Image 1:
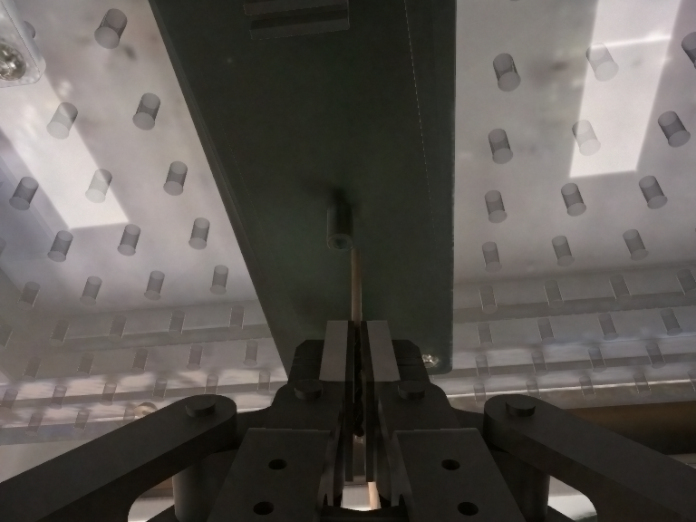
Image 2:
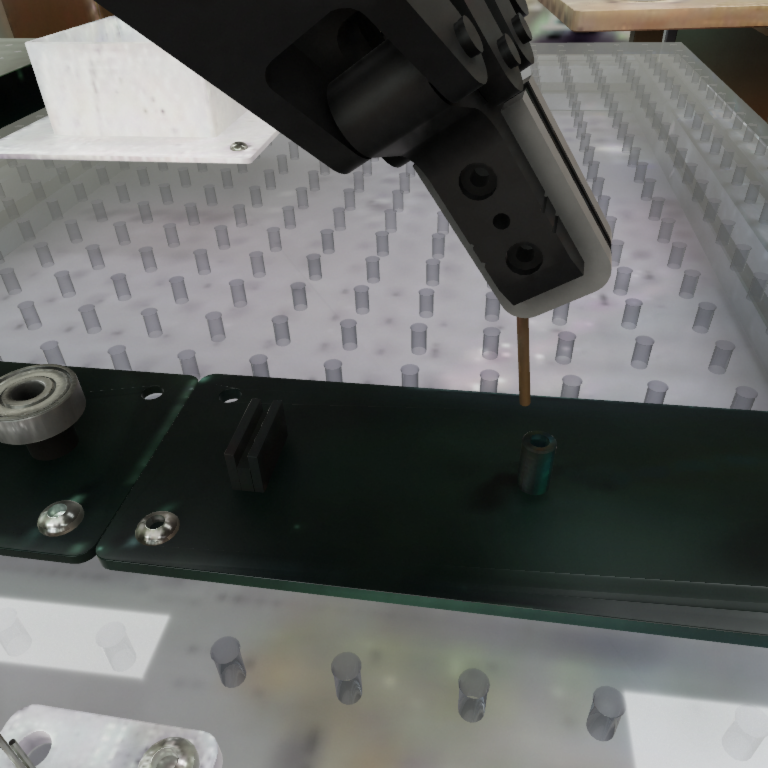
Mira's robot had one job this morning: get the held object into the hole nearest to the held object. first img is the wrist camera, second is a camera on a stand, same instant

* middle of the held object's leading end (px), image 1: (355, 250)
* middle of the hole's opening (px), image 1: (340, 243)
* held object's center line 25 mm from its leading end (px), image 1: (356, 315)
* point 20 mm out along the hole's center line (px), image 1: (340, 297)
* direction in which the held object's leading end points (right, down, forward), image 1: [0.00, -0.66, 0.75]
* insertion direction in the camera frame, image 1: [-0.01, -0.75, 0.66]
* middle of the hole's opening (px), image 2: (539, 440)
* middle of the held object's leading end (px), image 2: (525, 403)
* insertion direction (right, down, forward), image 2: [0.03, 0.80, 0.60]
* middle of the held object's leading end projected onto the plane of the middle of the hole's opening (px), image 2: (522, 425)
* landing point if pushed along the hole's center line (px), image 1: (355, 233)
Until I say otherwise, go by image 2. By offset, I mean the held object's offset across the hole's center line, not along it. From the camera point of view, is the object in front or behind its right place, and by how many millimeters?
Behind, 4.4 mm
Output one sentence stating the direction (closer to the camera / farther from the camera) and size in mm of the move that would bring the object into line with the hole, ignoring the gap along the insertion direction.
Move it 4.4 mm closer to the camera.
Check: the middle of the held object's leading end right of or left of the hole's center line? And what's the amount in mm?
left, 4.4 mm
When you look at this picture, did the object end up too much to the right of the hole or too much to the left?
left
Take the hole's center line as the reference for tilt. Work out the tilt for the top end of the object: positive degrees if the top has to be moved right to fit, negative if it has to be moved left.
+6.8°
